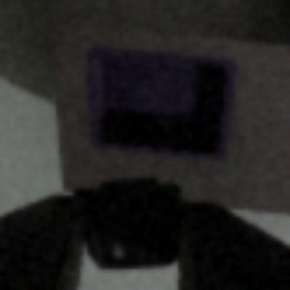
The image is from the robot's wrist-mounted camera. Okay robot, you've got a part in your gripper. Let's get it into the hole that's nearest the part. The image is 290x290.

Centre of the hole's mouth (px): (159, 106)
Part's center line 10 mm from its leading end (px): (131, 242)
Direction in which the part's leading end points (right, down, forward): [0.03, -0.77, 0.64]
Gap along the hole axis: 22.3 mm
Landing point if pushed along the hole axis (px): (149, 108)
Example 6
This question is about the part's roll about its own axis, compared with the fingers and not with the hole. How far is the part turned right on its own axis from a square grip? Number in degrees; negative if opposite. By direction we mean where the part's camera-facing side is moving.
-8.9
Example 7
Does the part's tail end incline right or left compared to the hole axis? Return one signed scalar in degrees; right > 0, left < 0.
5.6
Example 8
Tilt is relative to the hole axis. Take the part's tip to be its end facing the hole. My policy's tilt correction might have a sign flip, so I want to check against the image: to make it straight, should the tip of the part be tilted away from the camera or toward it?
The tip should be tilted toward the camera.
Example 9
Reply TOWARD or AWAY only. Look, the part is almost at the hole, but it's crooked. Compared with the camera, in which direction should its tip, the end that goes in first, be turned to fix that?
TOWARD
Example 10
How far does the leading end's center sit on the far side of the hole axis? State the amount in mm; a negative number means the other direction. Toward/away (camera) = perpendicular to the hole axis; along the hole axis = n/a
0.9
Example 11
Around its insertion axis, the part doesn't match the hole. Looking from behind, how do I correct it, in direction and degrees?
Clockwise by 7.5°
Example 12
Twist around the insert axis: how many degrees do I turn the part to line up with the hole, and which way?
7.5°, clockwise
